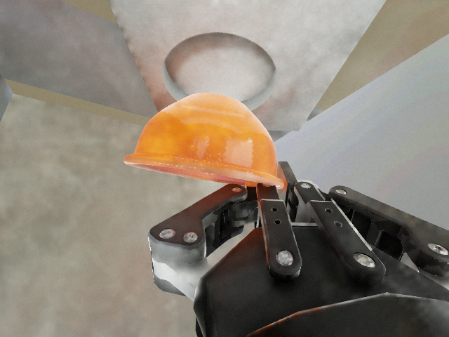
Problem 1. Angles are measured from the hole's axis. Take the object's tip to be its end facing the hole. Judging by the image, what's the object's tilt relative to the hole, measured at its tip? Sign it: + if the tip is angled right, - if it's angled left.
6°

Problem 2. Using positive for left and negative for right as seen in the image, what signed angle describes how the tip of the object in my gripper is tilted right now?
-6°

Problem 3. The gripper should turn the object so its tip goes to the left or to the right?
So the tip goes to the left.

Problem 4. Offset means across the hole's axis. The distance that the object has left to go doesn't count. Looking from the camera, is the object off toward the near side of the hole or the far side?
Far side

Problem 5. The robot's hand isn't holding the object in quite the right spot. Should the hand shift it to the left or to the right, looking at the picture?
It should shift it to the right.

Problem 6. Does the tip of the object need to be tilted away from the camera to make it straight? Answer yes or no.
yes

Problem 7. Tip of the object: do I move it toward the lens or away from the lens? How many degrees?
Away from the lens, 15°

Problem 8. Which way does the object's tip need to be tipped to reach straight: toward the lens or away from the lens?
Away from the lens, by 15°.
